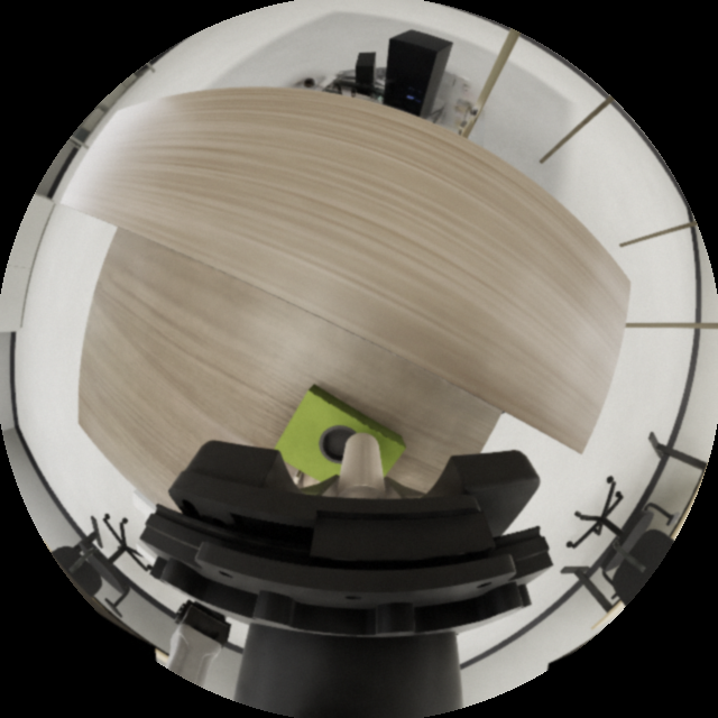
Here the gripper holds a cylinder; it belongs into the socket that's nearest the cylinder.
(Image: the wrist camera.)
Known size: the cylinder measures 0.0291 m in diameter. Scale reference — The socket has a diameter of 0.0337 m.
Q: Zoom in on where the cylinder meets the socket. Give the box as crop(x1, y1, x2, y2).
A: crop(290, 370, 440, 520)
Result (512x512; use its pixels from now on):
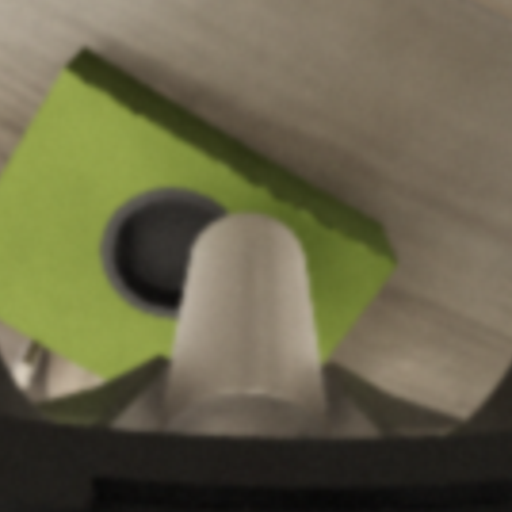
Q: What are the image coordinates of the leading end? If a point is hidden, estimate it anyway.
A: (247, 265)
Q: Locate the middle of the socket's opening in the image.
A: (173, 255)
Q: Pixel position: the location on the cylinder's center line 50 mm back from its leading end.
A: (245, 356)
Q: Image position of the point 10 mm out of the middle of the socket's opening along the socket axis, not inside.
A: (170, 271)
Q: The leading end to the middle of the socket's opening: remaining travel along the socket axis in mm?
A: Unclear at this size: roughly 4 to 29 mm. A closer look would help.
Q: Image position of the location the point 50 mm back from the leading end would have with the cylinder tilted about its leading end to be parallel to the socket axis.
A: (249, 366)
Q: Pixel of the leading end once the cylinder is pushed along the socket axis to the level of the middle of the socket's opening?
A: (247, 240)
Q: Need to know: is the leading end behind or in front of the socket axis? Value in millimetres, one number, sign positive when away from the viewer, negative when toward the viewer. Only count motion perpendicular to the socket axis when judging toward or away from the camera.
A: -6.4
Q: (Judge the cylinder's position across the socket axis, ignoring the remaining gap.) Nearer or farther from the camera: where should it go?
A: farther
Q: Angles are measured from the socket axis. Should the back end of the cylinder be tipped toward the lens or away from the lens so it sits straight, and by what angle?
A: Away from the lens, 2.7°
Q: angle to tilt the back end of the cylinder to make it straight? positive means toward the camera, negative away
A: -2.7°
